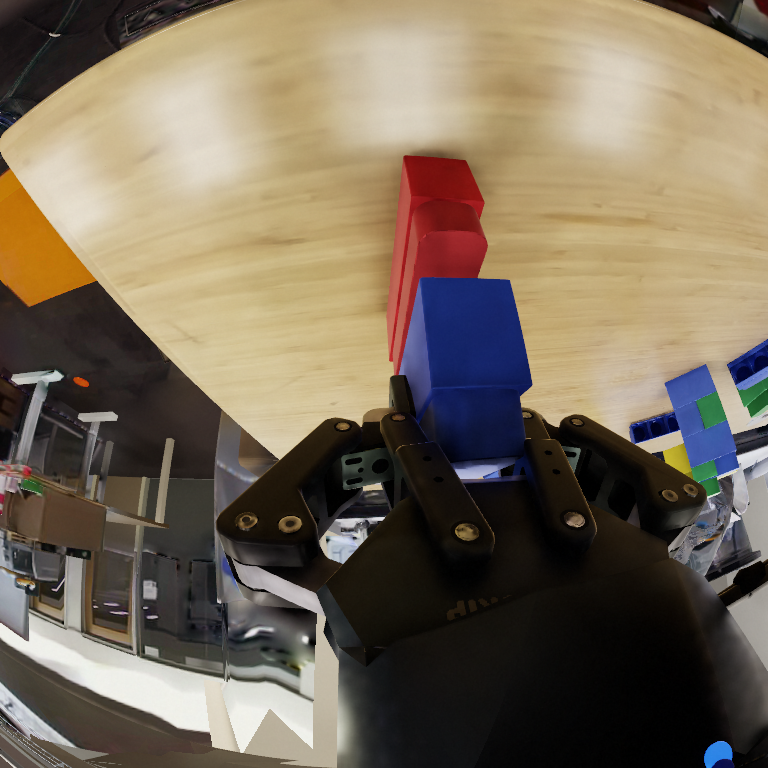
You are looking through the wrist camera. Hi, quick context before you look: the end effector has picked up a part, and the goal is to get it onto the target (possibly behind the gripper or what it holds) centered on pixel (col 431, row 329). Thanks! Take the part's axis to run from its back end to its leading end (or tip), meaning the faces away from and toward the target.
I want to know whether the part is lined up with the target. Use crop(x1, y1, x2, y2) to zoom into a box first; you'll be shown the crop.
crop(280, 120, 710, 550)
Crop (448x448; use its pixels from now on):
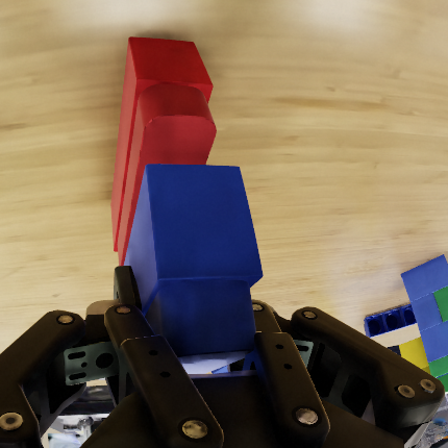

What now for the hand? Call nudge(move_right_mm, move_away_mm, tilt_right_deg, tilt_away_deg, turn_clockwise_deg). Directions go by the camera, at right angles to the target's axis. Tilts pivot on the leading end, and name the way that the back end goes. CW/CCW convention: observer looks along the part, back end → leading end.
nudge(0.2, 0.1, 1, -9, 1)

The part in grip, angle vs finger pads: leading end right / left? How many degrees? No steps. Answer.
2° left

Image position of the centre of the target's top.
[158, 218]

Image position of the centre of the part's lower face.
[161, 246]

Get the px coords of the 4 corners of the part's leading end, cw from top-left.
[145, 163], [240, 165], [169, 288], [118, 290]

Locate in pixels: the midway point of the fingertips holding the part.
[167, 288]

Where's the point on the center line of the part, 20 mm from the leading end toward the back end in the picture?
[166, 288]

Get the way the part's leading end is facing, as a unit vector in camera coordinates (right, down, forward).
[-0.05, -0.94, 0.34]

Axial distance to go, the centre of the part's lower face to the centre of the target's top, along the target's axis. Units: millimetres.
16.1 mm

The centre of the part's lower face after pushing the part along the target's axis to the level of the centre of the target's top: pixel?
[157, 218]

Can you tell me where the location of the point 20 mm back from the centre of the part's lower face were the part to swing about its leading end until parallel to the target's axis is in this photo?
[166, 285]
